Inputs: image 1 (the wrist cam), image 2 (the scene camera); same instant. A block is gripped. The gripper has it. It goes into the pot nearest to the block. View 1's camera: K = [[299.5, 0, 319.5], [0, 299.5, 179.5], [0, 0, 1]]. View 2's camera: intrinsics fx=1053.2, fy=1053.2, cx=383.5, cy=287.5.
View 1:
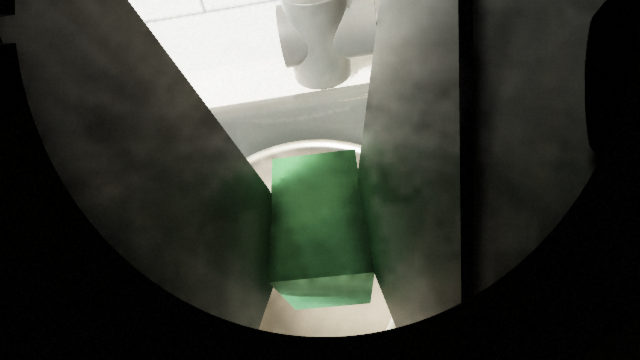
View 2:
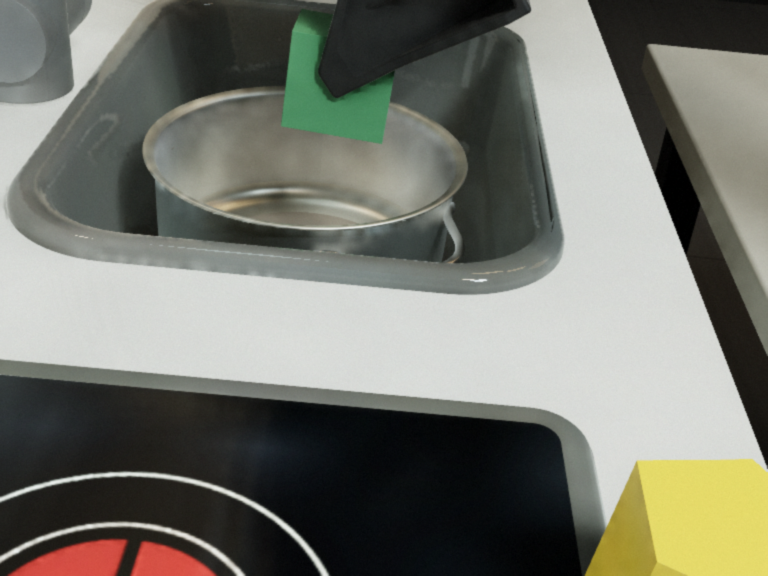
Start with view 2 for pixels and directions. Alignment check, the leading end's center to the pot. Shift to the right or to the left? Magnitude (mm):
Left, 9.8 mm
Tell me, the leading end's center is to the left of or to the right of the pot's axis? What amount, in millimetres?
Right, 9.8 mm
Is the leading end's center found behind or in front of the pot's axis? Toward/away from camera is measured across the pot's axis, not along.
Behind
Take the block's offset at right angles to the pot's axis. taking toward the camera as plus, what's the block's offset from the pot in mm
-10.5 mm
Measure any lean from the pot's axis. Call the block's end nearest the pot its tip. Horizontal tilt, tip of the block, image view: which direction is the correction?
Right
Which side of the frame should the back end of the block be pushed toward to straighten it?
Left
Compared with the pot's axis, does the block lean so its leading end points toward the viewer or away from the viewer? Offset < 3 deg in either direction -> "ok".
ok
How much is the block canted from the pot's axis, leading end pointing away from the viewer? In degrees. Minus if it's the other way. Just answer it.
0
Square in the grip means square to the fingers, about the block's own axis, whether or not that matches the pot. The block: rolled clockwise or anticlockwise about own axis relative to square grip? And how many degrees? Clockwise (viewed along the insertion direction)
Clockwise, 1 deg
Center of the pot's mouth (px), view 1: (301, 242)
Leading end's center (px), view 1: (328, 253)
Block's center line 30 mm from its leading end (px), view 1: (319, 218)
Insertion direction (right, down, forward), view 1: [0.13, 0.60, 0.79]
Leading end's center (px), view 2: (335, 121)
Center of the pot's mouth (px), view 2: (307, 147)
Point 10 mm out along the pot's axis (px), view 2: (308, 123)
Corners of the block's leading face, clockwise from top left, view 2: (290, 100), (386, 117), (382, 144), (280, 126)
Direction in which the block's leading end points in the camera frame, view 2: [-0.16, 0.83, 0.53]
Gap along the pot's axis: 6.8 mm
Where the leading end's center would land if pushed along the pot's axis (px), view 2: (334, 137)
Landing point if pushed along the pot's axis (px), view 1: (330, 260)
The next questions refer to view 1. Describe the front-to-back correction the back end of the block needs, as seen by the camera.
Leaning away from the camera
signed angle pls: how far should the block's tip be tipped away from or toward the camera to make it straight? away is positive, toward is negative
-4°
